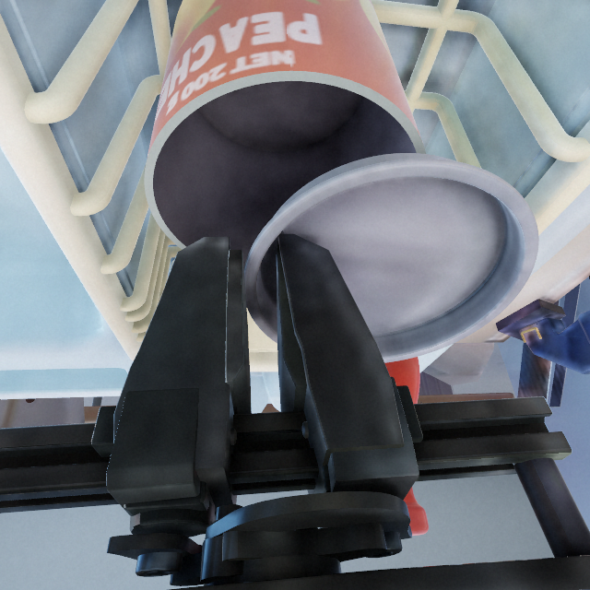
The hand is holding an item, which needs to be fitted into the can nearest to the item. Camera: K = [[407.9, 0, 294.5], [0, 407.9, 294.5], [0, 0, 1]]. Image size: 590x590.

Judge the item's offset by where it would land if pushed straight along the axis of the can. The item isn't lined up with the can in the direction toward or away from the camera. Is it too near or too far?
Too far
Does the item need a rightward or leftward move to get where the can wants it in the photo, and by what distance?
Leftward, 19.2 mm
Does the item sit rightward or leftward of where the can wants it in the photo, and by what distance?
Rightward, 19.2 mm
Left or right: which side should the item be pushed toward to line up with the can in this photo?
left
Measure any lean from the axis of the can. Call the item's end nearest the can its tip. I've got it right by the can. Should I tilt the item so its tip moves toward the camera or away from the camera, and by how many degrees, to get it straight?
Tip toward the camera, 10°
